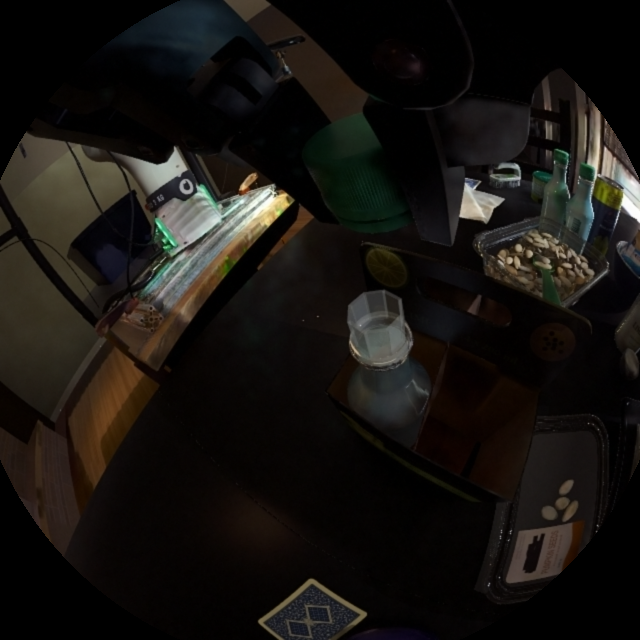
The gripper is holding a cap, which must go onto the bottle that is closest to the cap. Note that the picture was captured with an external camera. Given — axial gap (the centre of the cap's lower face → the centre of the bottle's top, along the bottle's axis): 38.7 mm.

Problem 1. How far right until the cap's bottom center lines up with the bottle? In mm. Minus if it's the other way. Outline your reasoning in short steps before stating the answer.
Bottom at [381, 197], bottle at [375, 310]
Gap along the axis ≈ 38.7 mm
Pushed straight on, it lands at [397, 304]
Its miss has a component of 22.7 px right
Scale that way ≈ 2.87 px/mm
Offset = 22.7 / 2.87 = 7.9 mm
Answer: -7.9
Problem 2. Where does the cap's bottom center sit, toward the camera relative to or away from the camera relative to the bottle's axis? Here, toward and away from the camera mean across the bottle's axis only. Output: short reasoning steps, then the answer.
Bottom at [381, 197], bottle at [375, 310]
Gap along the axis ≈ 38.7 mm
Pushed straight on, it lands at [397, 304]
Its miss has a component of 2.5 px away from the camera
Scale that way ≈ 2.13 px/mm
Offset = 2.5 / 2.13 = 1.2 mm
Answer: Away
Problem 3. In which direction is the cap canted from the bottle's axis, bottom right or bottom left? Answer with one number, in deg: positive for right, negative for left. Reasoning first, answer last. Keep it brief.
Bottom at [381, 197]
10 mm back along its center line: [369, 164]
If it were straight, that would be at [372, 159]
The difference has a component of 4.9 px left
At about 4.41 px/mm, that's 4.9 / 4.41 = 1.1 mm
Its back end leans asin(1.1 / 10) = 6° that way, so its bottom points right
Answer: +6
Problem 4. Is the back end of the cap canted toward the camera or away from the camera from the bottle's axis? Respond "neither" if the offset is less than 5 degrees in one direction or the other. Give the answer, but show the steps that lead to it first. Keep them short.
If it were straight, the cap would be seen about 69° from end-on
It's seen about 52° from end-on
Its back end leans 69 - 52 = 17° toward the camera, so its bottom points away from the camera
Answer: Toward
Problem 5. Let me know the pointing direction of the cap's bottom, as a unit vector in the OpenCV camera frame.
[0.41, 0.38, 0.83]
